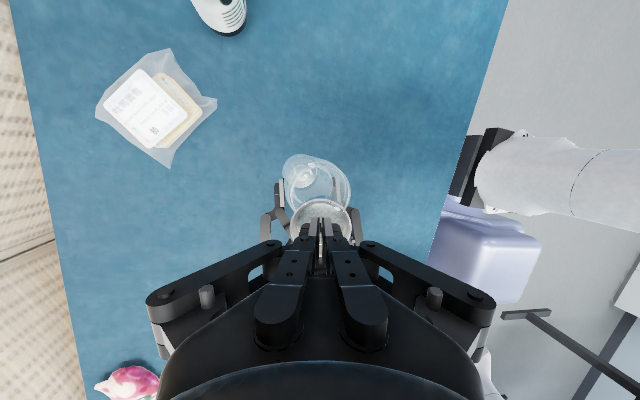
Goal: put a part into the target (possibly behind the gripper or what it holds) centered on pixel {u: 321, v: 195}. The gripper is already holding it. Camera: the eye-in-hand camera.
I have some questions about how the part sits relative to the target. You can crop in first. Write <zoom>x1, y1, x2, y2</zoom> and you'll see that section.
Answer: <zoom>230, 110, 400, 280</zoom>
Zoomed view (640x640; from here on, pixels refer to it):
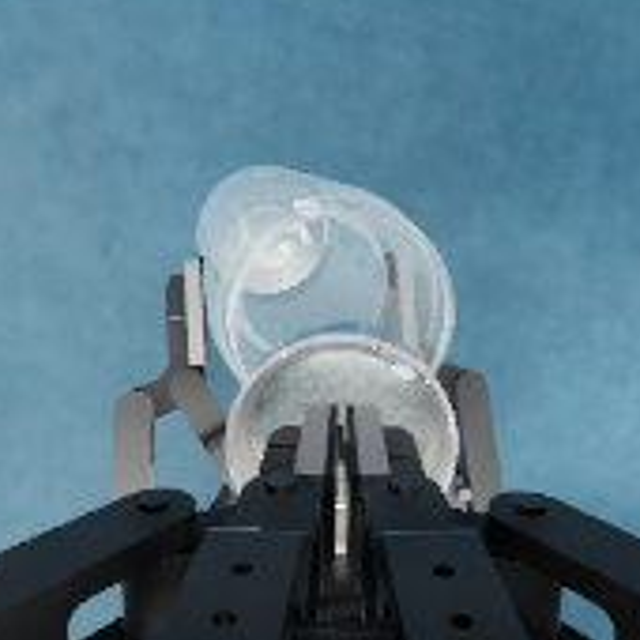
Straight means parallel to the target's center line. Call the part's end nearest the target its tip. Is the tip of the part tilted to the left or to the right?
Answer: The tip is tilted to the right.
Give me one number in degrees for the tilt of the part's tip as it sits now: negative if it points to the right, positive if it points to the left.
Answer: -12°
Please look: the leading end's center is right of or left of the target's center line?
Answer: left
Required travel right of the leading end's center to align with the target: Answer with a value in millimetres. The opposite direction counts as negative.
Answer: 3
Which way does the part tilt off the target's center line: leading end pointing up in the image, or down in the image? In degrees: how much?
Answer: down, 1°
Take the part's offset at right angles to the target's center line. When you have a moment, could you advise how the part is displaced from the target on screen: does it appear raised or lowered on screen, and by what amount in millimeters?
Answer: Lowered, 19 mm
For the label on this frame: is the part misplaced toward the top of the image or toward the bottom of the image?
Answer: Bottom
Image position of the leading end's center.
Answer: [341, 413]
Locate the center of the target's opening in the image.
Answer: [343, 321]
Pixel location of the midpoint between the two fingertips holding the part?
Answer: [341, 460]
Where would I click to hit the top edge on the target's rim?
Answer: [343, 215]
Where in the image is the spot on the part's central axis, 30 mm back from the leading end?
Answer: [341, 463]
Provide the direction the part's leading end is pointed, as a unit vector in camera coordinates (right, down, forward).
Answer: [0.01, -0.25, 0.97]
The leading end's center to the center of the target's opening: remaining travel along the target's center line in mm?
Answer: Hard to tell at this size: probably 1 to 21 mm. A closer look would settle it.
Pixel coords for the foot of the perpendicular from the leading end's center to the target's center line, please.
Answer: [355, 336]
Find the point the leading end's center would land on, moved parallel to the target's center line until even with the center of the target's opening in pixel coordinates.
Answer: [330, 392]
